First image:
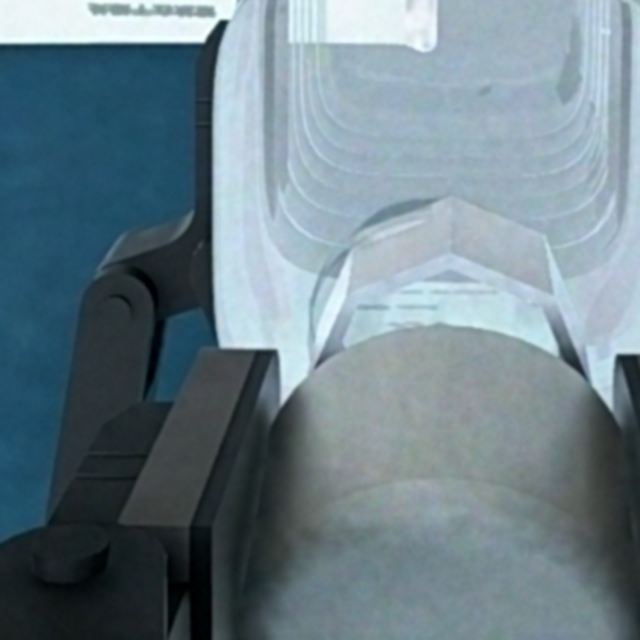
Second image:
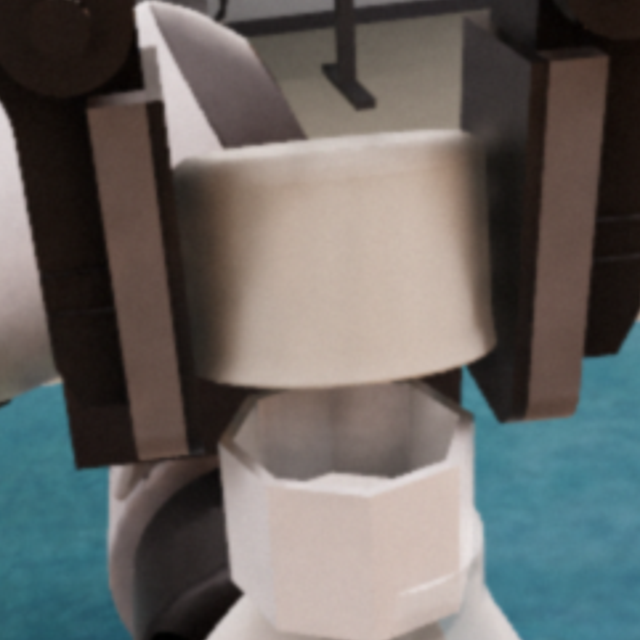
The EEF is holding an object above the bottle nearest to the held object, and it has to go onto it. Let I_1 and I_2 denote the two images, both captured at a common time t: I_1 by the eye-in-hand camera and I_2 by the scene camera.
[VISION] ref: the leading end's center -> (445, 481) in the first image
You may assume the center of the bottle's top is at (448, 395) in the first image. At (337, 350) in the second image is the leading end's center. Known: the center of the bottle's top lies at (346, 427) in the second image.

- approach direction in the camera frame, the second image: [0.10, 0.89, 0.45]
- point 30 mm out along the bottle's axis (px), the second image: (334, 145)
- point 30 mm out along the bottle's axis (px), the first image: (444, 565)
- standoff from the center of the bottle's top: 6.5 mm
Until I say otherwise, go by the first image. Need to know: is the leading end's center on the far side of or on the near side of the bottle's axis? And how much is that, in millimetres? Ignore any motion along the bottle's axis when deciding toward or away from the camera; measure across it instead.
far side, 5.0 mm
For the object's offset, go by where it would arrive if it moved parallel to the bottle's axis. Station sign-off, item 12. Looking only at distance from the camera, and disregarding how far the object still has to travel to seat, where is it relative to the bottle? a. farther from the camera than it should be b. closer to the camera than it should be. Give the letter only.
a
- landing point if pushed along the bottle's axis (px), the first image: (446, 448)
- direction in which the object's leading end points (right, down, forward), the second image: [0.10, 0.97, 0.23]
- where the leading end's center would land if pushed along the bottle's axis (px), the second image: (339, 405)
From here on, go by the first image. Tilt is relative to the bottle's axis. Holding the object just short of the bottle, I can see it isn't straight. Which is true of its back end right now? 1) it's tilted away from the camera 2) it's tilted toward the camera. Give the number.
1
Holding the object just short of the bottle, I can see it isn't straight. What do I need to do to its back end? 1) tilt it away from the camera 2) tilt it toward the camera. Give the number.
2
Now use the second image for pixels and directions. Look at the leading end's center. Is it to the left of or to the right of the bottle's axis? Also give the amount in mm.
left, 0.6 mm
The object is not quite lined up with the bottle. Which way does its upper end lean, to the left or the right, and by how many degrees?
To the left, 2°
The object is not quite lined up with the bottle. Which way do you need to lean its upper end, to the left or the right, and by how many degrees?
To the right, 2°
